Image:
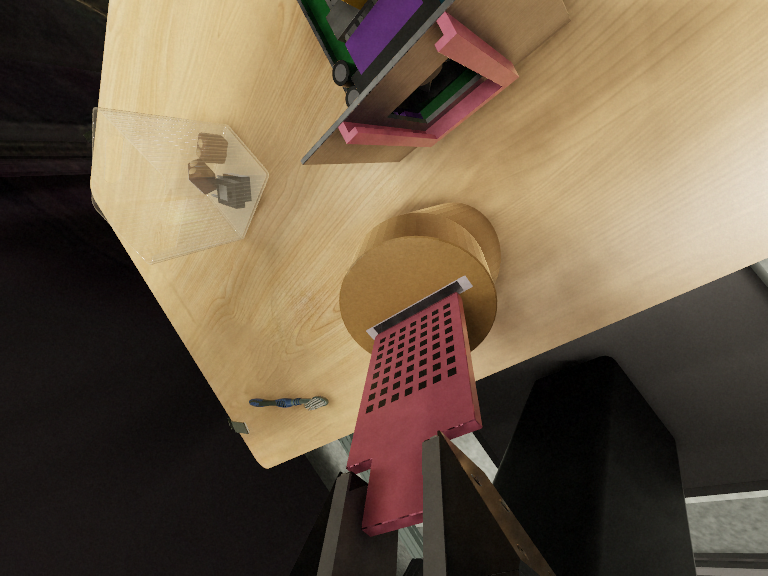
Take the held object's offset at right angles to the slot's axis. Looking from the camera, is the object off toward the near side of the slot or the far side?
Far side
